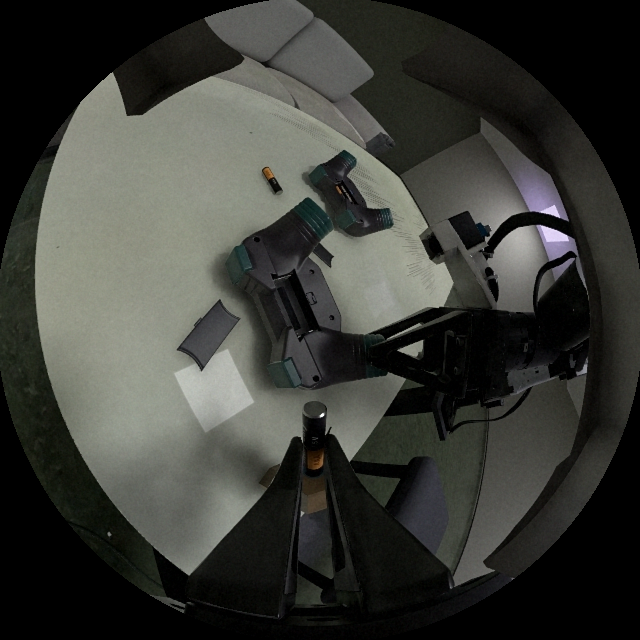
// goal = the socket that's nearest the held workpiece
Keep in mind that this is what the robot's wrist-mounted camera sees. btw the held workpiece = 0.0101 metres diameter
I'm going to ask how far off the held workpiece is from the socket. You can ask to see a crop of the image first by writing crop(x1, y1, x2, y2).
crop(270, 400, 370, 500)
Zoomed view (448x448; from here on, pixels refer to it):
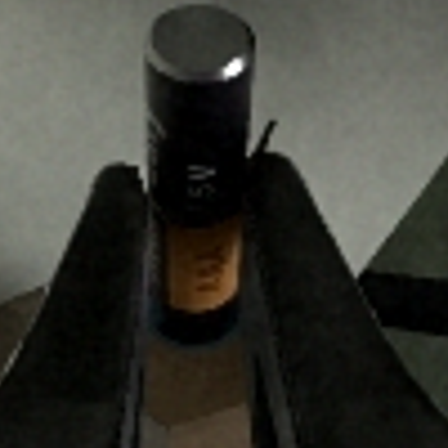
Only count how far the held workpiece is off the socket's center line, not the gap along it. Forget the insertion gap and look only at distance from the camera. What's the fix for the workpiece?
Move it toward the camera.
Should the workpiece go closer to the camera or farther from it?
Closer
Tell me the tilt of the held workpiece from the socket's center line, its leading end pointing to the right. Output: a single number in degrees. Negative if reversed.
1
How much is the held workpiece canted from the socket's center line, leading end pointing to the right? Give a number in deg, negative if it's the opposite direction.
1
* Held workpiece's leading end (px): [194, 291]
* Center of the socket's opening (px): [194, 307]
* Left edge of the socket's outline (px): [148, 305]
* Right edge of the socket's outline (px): [240, 309]
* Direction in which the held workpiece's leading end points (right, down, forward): [-0.03, 0.93, 0.37]
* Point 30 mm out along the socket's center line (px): [200, 157]
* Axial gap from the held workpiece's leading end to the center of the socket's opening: 1 mm
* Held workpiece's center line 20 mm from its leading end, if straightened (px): [197, 196]
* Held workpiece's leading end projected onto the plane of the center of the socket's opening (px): [193, 296]
